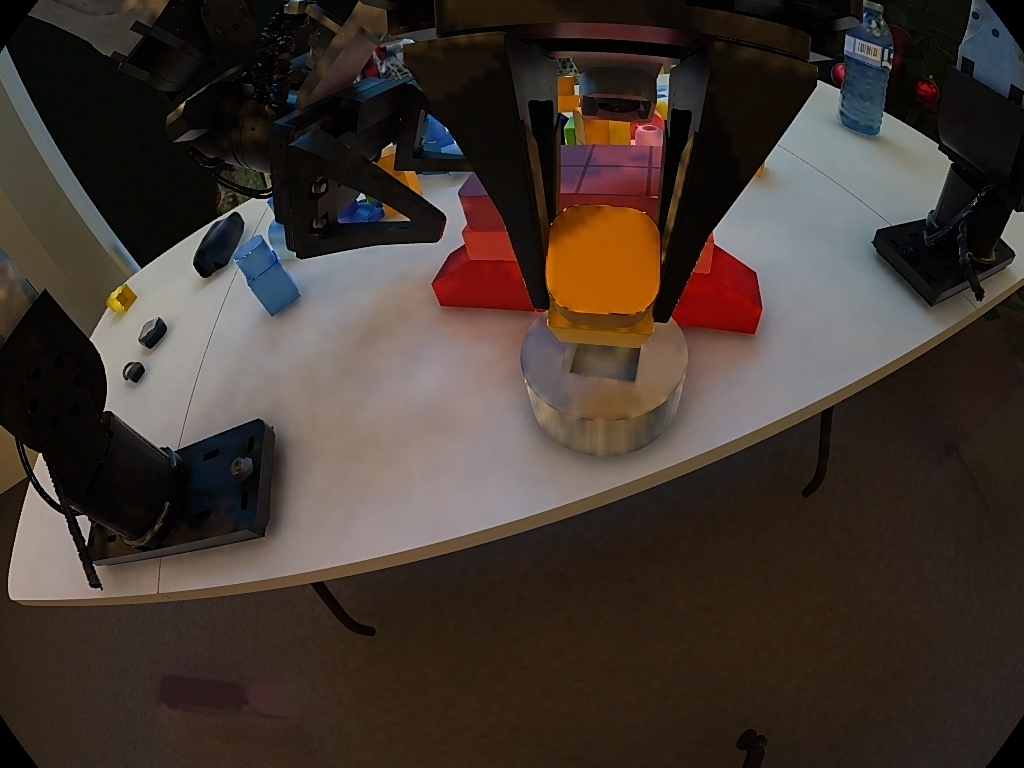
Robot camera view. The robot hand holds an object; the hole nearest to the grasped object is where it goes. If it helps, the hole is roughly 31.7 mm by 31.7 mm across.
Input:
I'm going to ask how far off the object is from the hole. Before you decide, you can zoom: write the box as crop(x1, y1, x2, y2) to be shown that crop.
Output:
crop(390, 130, 760, 500)
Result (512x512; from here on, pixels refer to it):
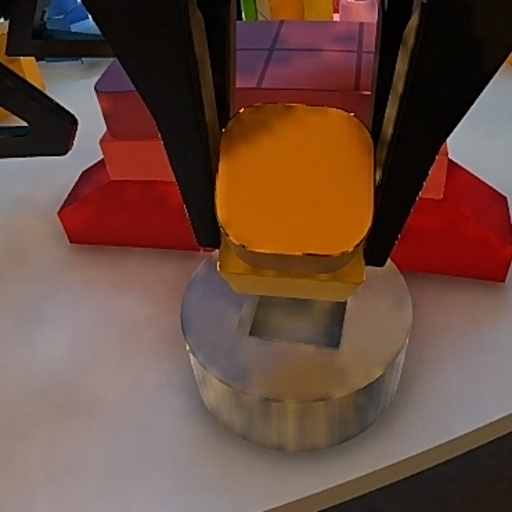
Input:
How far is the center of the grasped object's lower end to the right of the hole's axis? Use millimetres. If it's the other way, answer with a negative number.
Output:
0.3
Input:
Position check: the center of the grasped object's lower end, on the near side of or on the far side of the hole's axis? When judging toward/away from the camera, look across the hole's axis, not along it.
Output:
Near side
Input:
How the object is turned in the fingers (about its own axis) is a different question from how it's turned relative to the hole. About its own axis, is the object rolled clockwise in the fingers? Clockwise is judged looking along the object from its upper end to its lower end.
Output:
No
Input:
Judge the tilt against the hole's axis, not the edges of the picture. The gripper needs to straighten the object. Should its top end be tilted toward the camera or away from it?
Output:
away
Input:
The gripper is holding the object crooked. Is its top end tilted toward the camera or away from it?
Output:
toward
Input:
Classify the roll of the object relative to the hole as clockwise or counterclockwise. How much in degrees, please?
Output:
Counterclockwise, 6 degrees
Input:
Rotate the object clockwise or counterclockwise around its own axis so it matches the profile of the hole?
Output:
Clockwise
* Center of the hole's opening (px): [295, 300]
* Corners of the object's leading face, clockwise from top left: [241, 184], [352, 191], [346, 302], [233, 293]
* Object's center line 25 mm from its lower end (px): [294, 219]
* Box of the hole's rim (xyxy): [234, 259, 352, 348]
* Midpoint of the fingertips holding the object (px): [292, 243]
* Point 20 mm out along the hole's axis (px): [293, 255]
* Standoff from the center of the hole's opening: 27.6 mm
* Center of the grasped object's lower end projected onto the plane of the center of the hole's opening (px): [297, 306]
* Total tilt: 35 degrees
